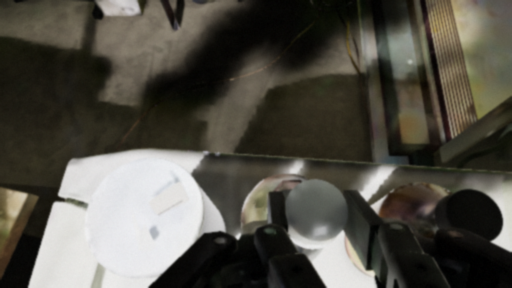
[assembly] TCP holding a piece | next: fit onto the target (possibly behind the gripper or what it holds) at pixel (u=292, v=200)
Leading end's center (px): (310, 218)
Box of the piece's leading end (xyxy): [281, 190, 340, 249]
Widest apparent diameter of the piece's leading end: 61 px
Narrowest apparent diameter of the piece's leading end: 56 px
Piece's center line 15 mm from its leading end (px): (315, 211)
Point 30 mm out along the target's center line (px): (297, 187)
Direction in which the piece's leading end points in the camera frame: [-0.02, 0.43, 0.90]
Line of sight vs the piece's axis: 16 degrees
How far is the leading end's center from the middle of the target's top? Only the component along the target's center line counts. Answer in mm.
Hard to tell when looking along the axis: roughly 0 to 11 mm. A side view would settle it.
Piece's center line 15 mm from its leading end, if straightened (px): (314, 213)
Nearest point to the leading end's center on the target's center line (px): (293, 197)
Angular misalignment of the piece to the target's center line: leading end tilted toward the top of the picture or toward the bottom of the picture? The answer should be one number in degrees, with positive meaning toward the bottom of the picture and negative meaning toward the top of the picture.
4
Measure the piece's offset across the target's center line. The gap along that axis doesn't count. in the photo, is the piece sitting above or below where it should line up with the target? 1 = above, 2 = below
2
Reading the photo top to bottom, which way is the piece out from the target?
Toward the bottom
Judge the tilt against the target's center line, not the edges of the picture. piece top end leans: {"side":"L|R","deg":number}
{"side":"R","deg":3}
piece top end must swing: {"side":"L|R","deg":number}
{"side":"L","deg":3}
